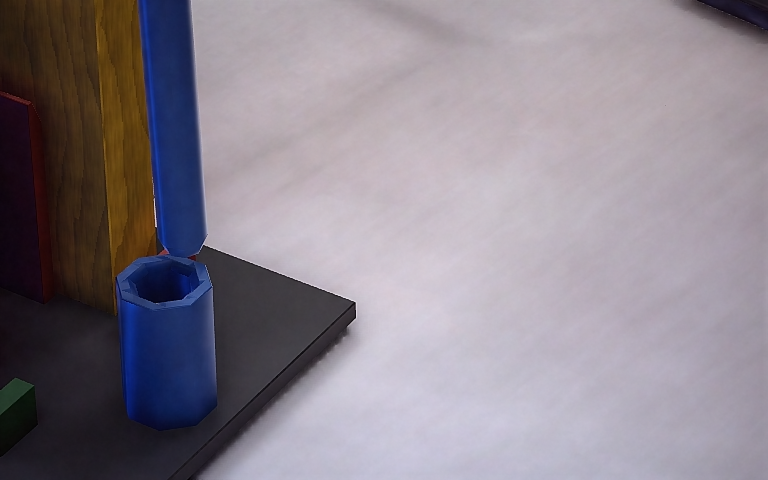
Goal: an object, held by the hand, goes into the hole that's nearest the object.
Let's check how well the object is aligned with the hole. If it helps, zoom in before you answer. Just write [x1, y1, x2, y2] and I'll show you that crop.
[40, 130, 270, 360]
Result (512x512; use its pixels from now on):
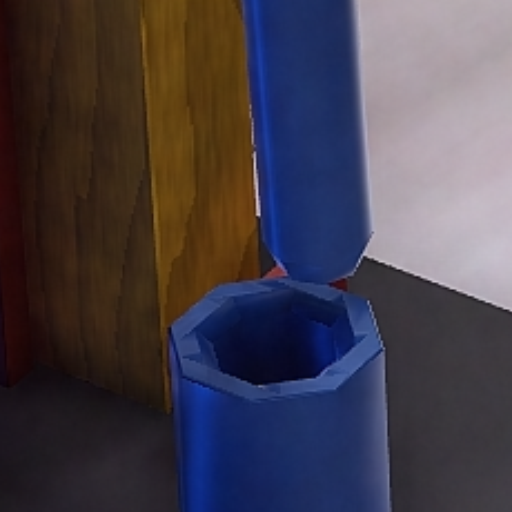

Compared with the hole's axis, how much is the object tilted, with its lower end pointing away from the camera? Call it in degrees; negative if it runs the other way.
0

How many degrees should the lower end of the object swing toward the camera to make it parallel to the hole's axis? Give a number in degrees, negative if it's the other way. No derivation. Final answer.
0

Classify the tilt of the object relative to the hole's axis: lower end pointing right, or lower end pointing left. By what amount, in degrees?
2° right

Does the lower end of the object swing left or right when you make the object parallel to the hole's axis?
left
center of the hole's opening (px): (275, 336)
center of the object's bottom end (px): (320, 262)
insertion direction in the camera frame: [0.00, 0.81, 0.58]
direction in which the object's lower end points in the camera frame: [0.03, 0.81, 0.59]
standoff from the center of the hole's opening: 8.9 mm
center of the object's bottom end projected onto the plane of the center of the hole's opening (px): (324, 344)
